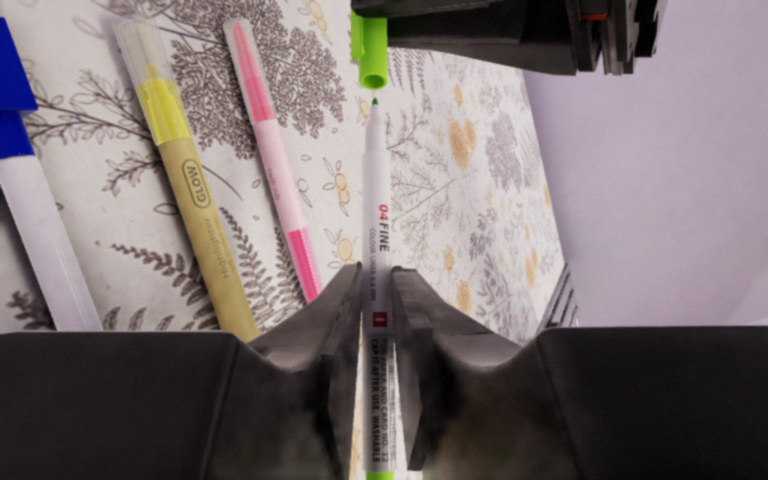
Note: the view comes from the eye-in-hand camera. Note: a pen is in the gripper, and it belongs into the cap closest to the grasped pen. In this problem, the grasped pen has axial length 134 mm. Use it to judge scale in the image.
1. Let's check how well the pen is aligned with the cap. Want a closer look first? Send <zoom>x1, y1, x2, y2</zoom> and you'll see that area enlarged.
<zoom>290, 30, 440, 180</zoom>
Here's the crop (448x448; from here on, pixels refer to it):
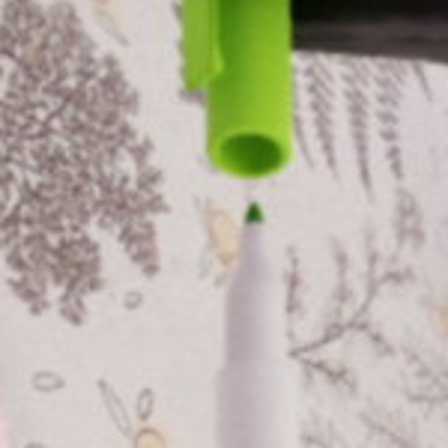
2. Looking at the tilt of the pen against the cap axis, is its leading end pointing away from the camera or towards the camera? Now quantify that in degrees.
0 deg
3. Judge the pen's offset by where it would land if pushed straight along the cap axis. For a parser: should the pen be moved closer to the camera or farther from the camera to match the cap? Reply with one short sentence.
It should be moved farther from the camera.
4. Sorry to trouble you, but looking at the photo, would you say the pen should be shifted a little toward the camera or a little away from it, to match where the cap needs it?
away
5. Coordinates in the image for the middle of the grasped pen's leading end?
(254, 203)
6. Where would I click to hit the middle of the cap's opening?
(248, 154)
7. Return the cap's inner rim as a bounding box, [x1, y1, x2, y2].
[216, 134, 281, 173]
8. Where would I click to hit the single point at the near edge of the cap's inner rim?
(248, 134)
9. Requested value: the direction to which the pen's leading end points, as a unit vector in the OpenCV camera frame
[-0.02, -0.97, 0.26]
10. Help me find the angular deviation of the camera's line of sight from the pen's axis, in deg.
58 deg
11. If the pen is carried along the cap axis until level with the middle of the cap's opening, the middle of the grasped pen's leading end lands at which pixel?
(253, 138)
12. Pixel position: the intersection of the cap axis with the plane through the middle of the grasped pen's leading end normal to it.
(249, 218)
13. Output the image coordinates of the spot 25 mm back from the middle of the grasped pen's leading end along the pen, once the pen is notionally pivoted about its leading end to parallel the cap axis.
(256, 387)
